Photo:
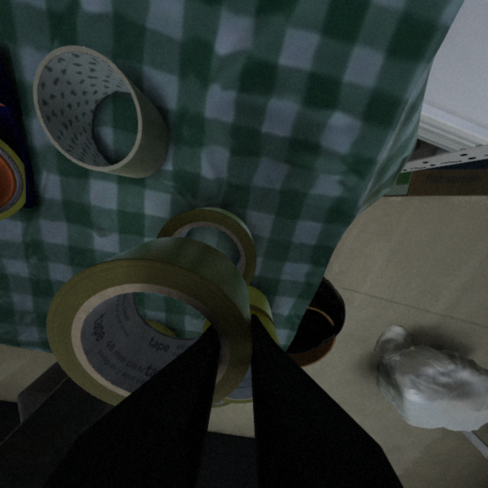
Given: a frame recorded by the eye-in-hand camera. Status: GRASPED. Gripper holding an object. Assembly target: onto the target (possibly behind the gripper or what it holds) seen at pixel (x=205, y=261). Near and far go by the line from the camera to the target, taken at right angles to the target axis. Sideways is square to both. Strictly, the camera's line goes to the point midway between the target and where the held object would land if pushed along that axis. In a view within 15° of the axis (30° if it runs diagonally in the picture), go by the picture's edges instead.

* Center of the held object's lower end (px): (182, 301)
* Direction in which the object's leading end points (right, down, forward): [-0.01, -0.28, 0.96]
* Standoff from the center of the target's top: 45.1 mm
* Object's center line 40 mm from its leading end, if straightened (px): (155, 345)
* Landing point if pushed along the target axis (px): (197, 275)

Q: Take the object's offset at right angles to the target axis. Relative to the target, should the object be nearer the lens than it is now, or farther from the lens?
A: Nearer

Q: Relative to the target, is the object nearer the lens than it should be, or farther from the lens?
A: Farther

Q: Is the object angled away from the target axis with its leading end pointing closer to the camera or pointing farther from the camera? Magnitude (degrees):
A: 0 deg
